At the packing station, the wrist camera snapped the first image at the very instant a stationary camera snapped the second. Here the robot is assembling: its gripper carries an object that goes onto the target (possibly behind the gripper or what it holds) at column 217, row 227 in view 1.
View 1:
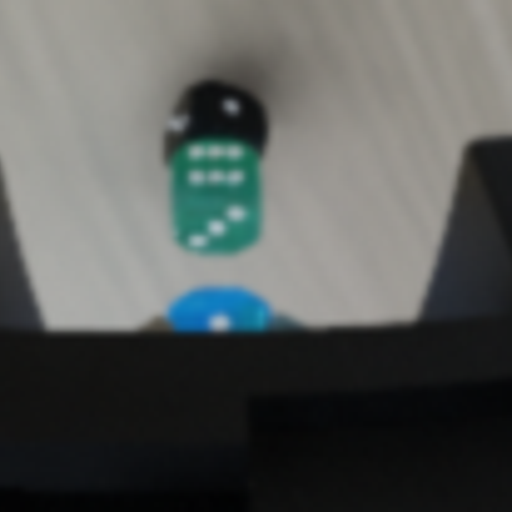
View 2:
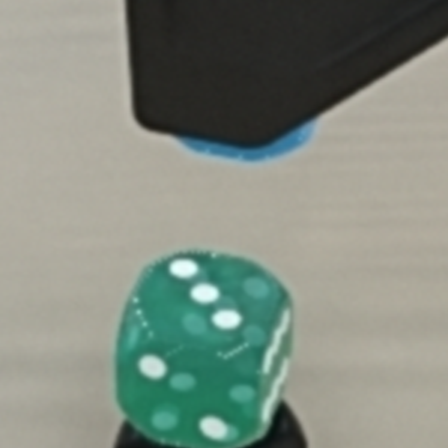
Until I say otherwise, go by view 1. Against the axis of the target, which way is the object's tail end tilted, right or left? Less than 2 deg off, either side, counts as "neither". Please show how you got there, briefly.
Leading end at (218, 316)
10 mm back along its center line: (220, 372)
If it were straight, that would be at (220, 371)
The difference has a component of 0.1 px left
At about 7.6 px/mm, that's 0.1 / 7.6 = 0.0 mm
Its tail end leans asin(0.0 / 10) = 0° that way
Answer: neither
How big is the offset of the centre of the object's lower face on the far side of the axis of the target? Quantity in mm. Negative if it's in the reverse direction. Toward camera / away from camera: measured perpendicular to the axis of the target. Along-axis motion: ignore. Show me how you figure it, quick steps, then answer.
View 1: leading end at (218, 316), target at (217, 227)
View 2: leading end at (243, 117), target at (205, 293)
Let g be the gap along the axis, d the offset away from view 1's camera, and s the offset to the right in view 1
s ≈ -0.2 mm
In view 1 it looks 12.6 mm out along the axis: 0.7 g + 0.71 d = 12.6
In view 2 it looks 3.3 mm across the axis (right is positive): -0.96 d - 0.27 s = 3.3
Solving: g = 21.4 mm, d = -3.4 mm
Answer: -3.4
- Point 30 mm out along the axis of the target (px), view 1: (222, 378)
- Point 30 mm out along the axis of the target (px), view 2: (207, 34)
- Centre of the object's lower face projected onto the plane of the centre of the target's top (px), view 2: (240, 299)
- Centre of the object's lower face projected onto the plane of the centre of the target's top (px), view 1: (215, 212)
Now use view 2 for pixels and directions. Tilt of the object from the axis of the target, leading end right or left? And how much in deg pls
Right, 1 deg
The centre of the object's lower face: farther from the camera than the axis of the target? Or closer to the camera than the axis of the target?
Closer
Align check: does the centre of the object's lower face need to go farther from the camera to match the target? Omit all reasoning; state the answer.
Yes
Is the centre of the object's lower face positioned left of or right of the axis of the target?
Right
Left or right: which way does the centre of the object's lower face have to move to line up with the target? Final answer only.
Left
